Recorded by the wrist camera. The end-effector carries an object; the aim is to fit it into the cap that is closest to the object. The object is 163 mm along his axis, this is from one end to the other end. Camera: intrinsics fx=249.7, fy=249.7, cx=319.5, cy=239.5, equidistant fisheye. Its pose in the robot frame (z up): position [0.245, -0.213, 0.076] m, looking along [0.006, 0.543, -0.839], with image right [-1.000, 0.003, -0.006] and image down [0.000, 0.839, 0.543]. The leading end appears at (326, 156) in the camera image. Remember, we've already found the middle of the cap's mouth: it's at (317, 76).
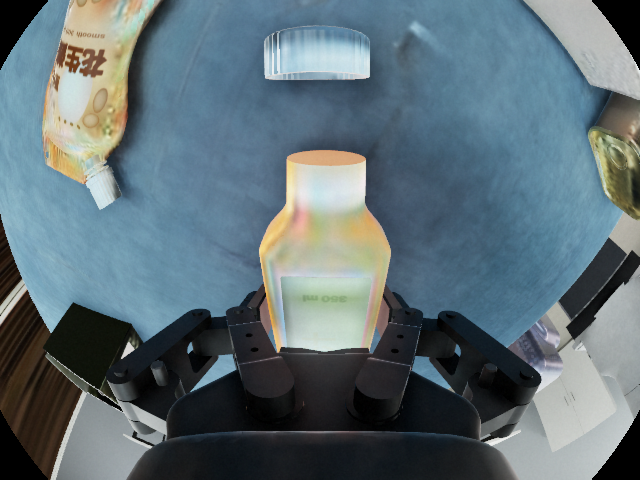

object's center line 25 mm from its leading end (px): (325, 210)
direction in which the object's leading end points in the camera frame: [0.00, -0.86, -0.51]
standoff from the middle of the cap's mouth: 34.0 mm
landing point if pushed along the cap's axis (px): (326, 76)
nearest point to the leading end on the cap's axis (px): (317, 156)
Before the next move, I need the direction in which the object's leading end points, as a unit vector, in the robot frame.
[-0.01, -1.00, -0.04]
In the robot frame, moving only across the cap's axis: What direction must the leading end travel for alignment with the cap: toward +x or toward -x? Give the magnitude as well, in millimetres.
3.6 mm +x
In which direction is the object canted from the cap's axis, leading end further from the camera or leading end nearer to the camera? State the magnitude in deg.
2.3° further
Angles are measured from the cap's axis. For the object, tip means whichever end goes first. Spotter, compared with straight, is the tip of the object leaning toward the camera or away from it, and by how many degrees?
Away from the camera, 2.3°
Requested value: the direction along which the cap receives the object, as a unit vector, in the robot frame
[0.00, -1.00, 0.00]
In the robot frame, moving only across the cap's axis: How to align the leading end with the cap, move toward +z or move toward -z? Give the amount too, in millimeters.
Hard to tell from this view: probably between 8.0 mm -z and 13.0 mm +z. A closer look or another angle would help.
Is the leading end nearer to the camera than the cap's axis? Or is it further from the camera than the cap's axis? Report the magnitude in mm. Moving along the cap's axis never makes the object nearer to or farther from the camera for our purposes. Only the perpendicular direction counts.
Hard to tell from this view: probably between 13.0 mm nearer and 7.0 mm further. A closer look or another angle would help.
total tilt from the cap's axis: 2.3°
